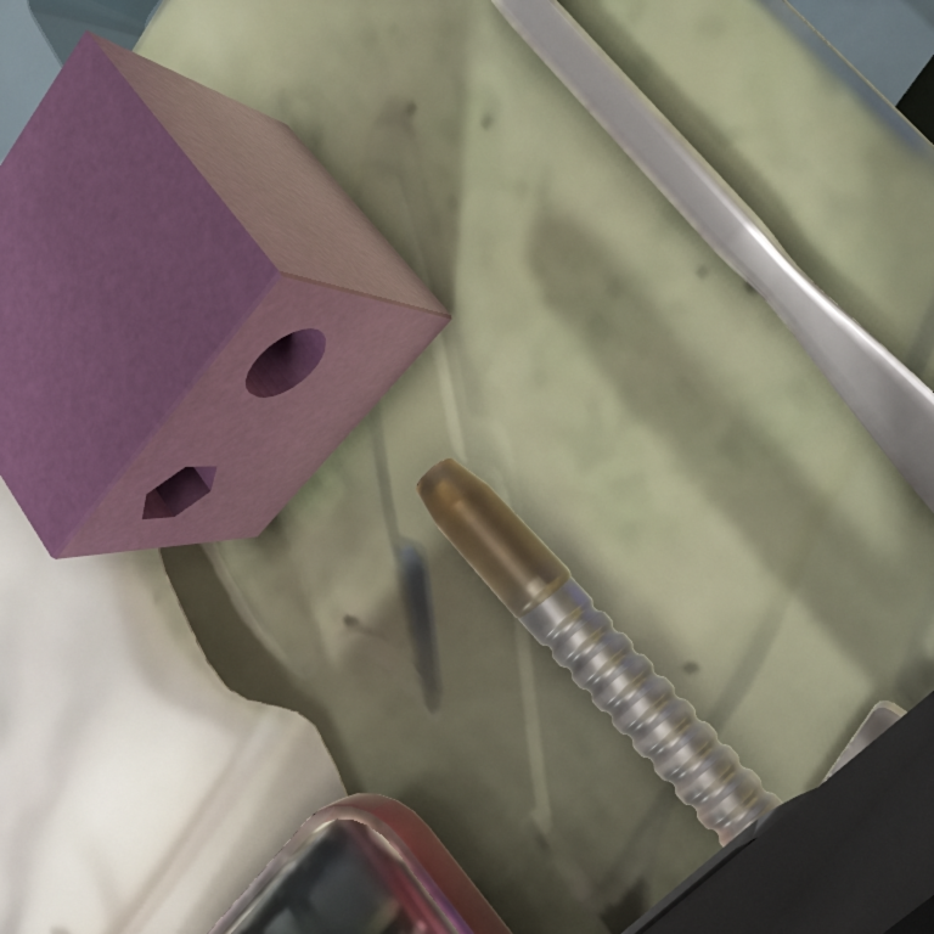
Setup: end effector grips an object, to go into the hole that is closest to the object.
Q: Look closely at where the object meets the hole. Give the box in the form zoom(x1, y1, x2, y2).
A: zoom(50, 210, 590, 750)
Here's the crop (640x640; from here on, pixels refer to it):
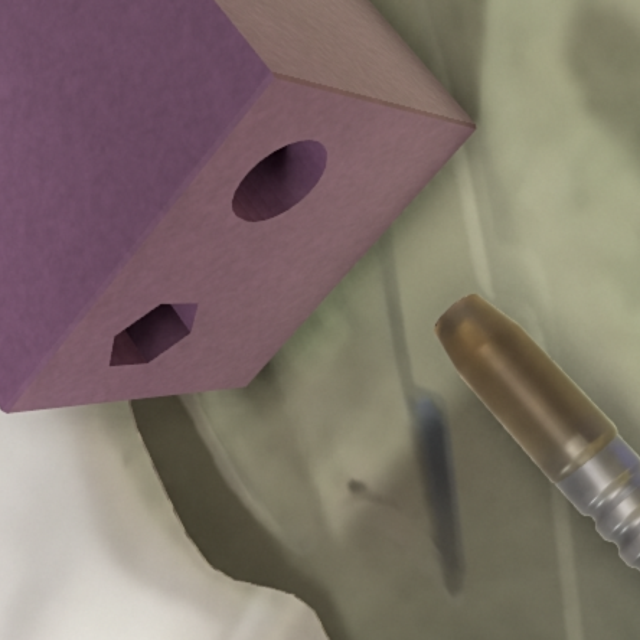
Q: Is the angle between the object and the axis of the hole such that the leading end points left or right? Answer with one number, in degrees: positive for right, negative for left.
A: -4
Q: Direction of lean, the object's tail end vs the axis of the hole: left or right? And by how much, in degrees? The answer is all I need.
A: 4° right
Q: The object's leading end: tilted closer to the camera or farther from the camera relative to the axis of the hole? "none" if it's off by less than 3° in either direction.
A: none
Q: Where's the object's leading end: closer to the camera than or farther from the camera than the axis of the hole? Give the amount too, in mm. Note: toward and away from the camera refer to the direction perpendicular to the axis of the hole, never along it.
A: 2.0 mm farther
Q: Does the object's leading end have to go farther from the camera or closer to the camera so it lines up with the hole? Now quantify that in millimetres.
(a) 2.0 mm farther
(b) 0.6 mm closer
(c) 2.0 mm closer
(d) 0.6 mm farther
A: c
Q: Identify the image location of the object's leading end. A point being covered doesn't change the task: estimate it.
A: (453, 311)
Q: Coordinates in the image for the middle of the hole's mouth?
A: (281, 182)
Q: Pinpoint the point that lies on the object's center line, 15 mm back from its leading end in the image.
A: (552, 420)
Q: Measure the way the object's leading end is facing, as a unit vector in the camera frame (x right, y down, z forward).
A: [-0.65, -0.71, 0.27]
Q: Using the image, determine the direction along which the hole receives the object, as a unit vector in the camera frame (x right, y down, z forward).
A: [-0.60, -0.74, 0.30]
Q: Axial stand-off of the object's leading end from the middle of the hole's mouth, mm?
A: 22.3 mm
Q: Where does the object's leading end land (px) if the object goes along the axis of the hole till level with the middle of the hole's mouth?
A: (330, 156)
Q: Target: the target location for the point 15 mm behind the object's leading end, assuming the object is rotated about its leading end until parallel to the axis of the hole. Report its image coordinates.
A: (545, 425)
